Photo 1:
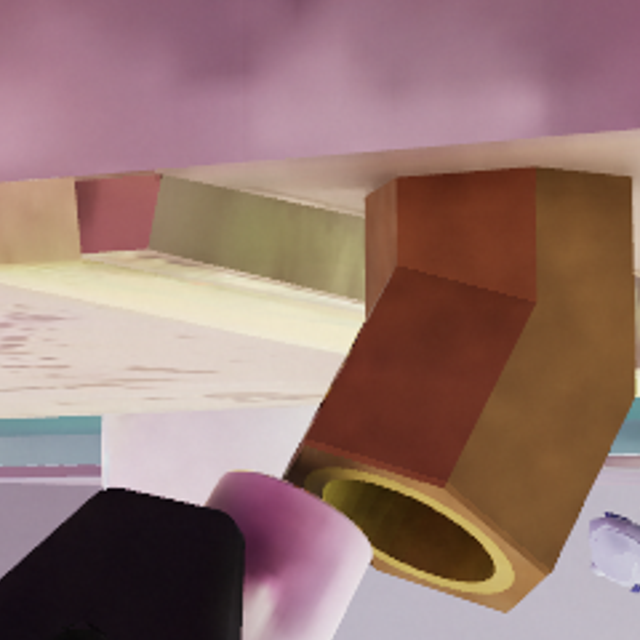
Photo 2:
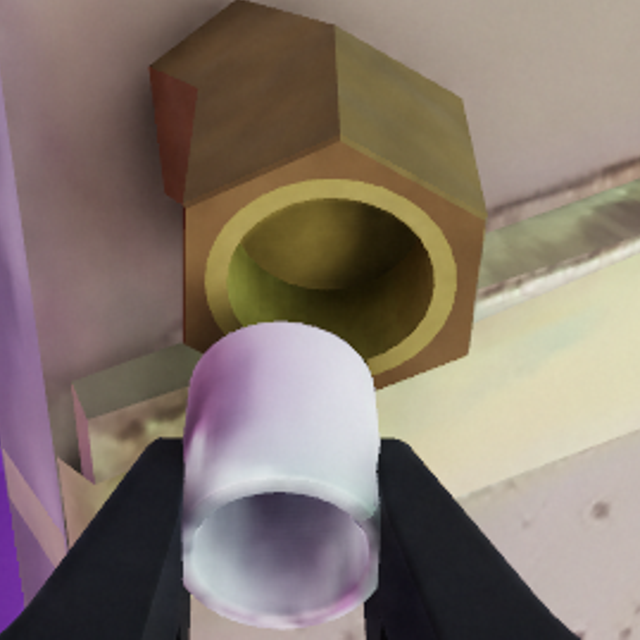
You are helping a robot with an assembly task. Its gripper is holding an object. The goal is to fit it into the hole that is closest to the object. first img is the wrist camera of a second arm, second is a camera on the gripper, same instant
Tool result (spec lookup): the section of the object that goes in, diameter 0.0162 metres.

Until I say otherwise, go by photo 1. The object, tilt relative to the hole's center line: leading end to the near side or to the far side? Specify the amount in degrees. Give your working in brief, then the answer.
If it were straight, the object would be seen about 71° from end-on
It's seen about 72° from end-on
Its tail end leans 72 - 71 = 1° to the far side, so its leading end points to the near side
Answer: Near side, 1 degree
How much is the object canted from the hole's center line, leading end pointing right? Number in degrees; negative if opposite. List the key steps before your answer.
Leading end at [297, 515]
10 mm back along its center line: [247, 607]
If it were straight, that would be at [248, 608]
The difference has a component of 1.2 px left
At about 11.03 px/mm, that's 1.2 / 11.03 = 0.1 mm
Its tail end leans asin(0.1 / 10) = 1° that way, so its leading end points right
Answer: +1
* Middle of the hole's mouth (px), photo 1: [408, 531]
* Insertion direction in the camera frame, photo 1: [0.45, -0.81, 0.38]
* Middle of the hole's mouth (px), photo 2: [330, 284]
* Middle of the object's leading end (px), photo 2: [281, 391]
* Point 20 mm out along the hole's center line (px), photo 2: [336, 458]
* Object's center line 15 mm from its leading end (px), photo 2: [280, 530]
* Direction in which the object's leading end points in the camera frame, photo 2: [0.03, -0.49, 0.87]
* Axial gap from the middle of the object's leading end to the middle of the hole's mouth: 3.3 mm
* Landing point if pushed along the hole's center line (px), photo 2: [281, 365]
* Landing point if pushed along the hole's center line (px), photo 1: [313, 485]
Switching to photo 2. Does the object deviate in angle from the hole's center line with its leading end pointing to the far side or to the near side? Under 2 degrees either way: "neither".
neither
